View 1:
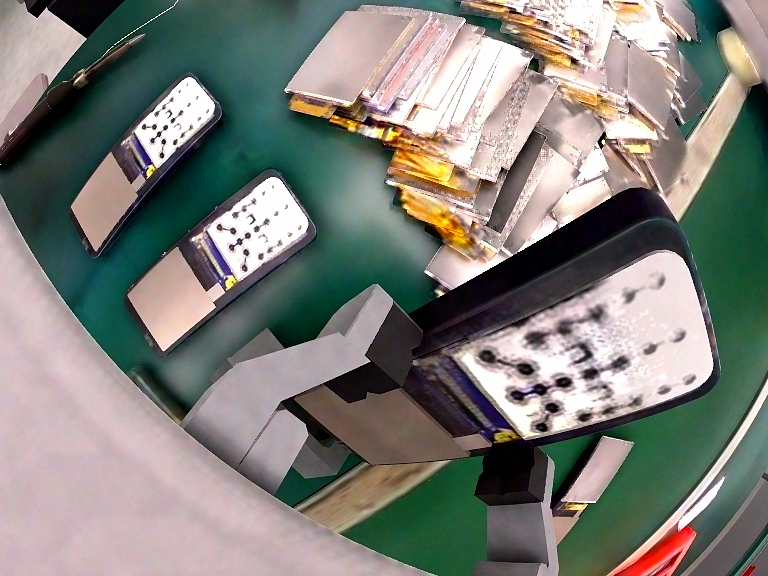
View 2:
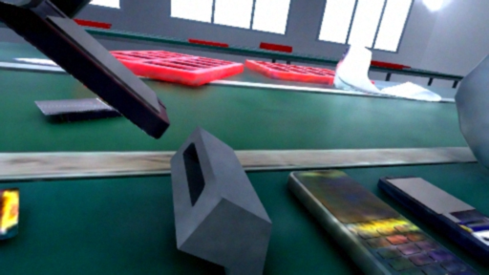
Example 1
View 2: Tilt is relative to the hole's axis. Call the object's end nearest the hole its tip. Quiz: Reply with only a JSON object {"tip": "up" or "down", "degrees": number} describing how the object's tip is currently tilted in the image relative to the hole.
{"tip": "down", "degrees": 8}
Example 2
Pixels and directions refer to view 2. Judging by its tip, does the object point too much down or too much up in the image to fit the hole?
down
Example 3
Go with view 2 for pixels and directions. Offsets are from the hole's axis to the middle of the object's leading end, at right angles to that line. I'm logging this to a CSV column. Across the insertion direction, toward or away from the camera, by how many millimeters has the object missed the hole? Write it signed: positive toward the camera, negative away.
-4
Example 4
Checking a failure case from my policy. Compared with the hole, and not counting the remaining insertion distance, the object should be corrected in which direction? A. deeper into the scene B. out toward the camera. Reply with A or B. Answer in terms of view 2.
B
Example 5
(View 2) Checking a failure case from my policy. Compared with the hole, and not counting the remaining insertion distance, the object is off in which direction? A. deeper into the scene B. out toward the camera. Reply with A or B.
A
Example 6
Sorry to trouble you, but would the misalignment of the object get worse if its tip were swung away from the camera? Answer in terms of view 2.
Yes
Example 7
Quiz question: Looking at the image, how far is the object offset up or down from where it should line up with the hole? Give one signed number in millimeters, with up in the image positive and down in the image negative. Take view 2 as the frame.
+14 mm
